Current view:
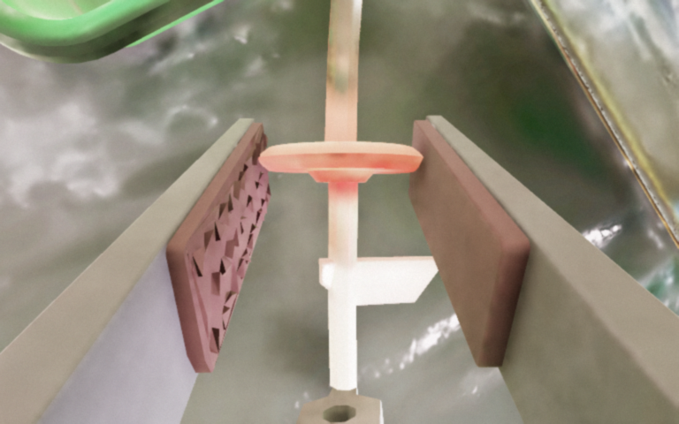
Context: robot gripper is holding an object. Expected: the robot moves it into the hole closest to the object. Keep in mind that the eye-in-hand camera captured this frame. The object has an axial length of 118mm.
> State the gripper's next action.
Tilt the object's back end 7 degrees left and 4 degrees farther from the camera, pivoting on its leading end. Shift the object 1.7 mm left. Then push it straight in.

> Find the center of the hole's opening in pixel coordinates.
(339, 413)

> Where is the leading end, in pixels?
(343, 384)

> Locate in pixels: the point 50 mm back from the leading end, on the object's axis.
(345, 176)

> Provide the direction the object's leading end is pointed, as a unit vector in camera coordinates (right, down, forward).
[-0.01, 1.00, 0.06]

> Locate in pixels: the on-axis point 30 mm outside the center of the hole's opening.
(325, 289)

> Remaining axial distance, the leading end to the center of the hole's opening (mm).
6.9 mm

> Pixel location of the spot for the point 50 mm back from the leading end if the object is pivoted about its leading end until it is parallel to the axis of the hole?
(320, 178)

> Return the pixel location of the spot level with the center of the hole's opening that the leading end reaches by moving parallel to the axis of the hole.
(346, 412)

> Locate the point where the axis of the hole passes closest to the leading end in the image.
(336, 385)
